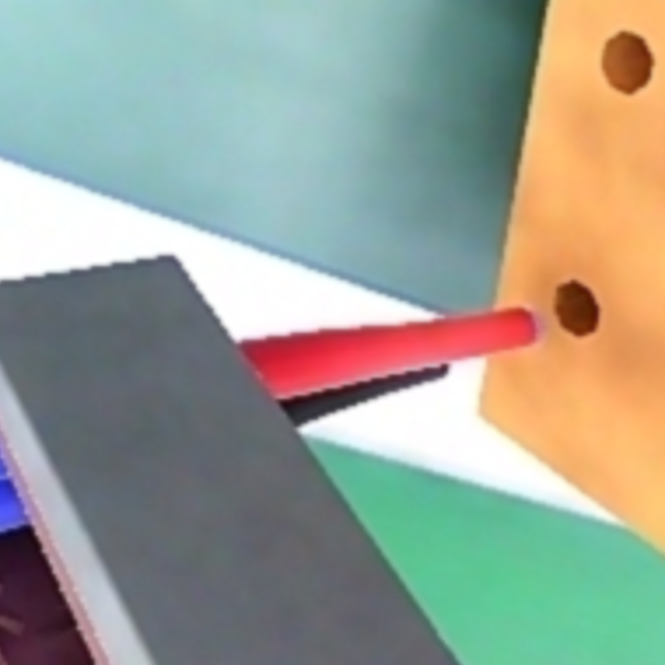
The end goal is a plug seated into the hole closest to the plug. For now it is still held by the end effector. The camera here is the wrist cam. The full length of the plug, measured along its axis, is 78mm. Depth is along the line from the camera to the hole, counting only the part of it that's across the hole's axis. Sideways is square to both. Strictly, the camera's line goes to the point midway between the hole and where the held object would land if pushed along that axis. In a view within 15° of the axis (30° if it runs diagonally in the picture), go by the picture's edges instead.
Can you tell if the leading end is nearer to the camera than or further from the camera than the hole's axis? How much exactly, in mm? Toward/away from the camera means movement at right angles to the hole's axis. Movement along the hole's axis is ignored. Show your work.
Leading end at [537, 323], hole at [576, 308]
Gap along the axis ≈ 1.6 mm
Pushed straight in, it lands at [545, 320]
Its miss has a component of 32.8 px further from the camera
Scale that way ≈ 5.64 px/mm
Offset = 32.8 / 5.64 = 5.8 mm
Answer: further, 5.8 mm

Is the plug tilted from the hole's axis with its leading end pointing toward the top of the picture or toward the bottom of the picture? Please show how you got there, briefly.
Leading end at [537, 323]
30 mm back along its center line: [360, 363]
If it were straight, that would be at [361, 400]
The difference has a component of 34.0 px toward the top of the picture
At about 9.25 px/mm, that's 34.0 / 9.25 = 3.7 mm
Its rear end leans asin(3.7 / 30) = 7° that way, so its leading end points toward the bottom of the picture
Answer: down

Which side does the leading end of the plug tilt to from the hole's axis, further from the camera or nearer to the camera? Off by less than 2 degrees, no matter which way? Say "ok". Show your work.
Leading end at [537, 323]
30 mm back along its center line: [360, 363]
If it were straight, that would be at [361, 400]
The difference has a component of 10.8 px nearer to the camera
At about 5.26 px/mm, that's 10.8 / 5.26 = 2.1 mm
Its rear end leans asin(2.1 / 30) = 4° that way, so its leading end points further from the camera
Answer: further
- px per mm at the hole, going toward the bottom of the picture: 8.2
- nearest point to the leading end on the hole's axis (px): [568, 312]
